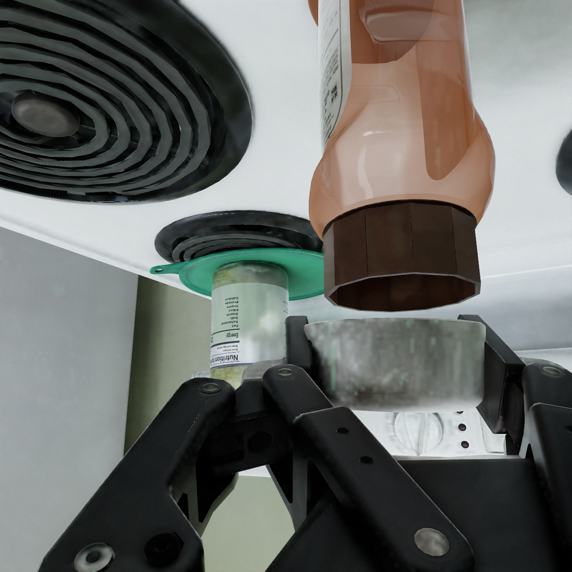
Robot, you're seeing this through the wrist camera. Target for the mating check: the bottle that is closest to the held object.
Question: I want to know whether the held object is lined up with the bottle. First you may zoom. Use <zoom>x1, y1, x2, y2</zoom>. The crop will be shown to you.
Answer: <zoom>270, 210, 570, 510</zoom>
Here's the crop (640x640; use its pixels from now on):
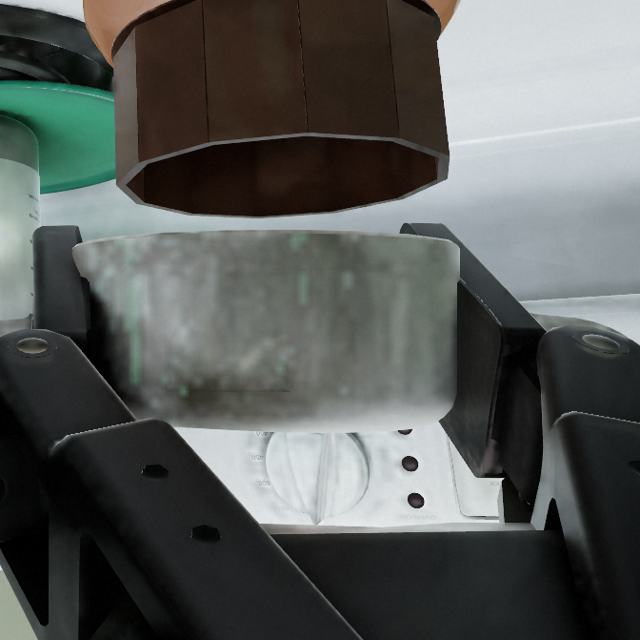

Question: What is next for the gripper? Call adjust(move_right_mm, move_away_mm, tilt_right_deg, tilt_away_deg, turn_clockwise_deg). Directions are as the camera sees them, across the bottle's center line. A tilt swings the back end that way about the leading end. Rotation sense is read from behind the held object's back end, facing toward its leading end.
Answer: adjust(3.6, -0.1, 2, -6, 0)

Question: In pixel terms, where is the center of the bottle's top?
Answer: (280, 182)

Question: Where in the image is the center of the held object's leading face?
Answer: (258, 247)

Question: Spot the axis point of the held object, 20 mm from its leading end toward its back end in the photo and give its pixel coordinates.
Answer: (261, 388)

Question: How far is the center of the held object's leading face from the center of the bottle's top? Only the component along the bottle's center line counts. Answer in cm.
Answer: 1.0 cm

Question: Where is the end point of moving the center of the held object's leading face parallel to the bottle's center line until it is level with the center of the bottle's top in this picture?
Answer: (254, 184)
